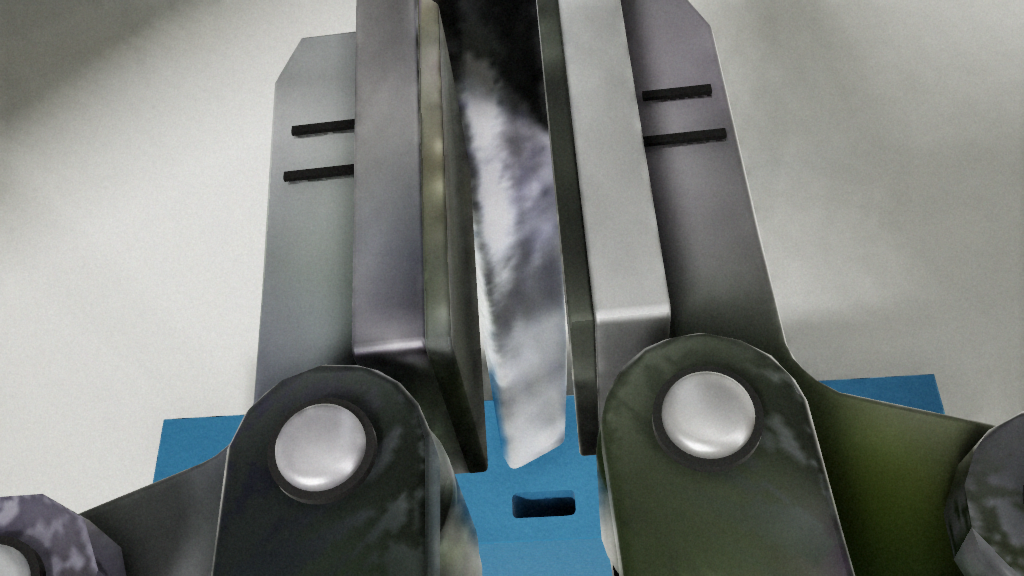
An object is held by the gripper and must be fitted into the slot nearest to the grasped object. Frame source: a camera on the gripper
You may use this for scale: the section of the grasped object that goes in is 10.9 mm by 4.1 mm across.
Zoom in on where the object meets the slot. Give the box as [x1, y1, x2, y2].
[500, 330, 740, 570]
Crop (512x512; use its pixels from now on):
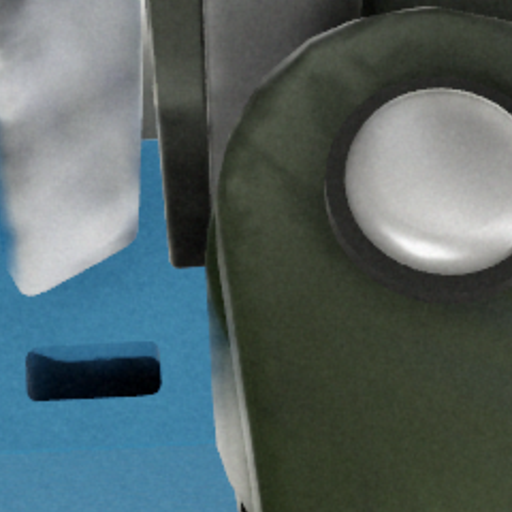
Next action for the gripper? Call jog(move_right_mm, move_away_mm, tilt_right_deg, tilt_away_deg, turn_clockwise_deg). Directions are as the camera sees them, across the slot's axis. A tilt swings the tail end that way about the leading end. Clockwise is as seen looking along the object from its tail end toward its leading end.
jog(0.1, 0.4, -1, -1, 27)
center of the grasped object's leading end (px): (71, 251)
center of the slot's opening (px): (93, 371)
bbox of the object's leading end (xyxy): [1, 200, 142, 304]
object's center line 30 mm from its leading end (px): (47, 64)
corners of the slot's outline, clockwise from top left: (25, 347), (158, 340), (162, 395), (26, 402)
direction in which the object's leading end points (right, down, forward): [0.07, 0.54, 0.84]
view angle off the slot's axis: 20°
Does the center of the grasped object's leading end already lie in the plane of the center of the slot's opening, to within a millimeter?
no
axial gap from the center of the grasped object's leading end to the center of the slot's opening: 28.1 mm
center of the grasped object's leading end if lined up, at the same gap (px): (72, 246)
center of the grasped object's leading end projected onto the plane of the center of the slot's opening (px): (92, 375)
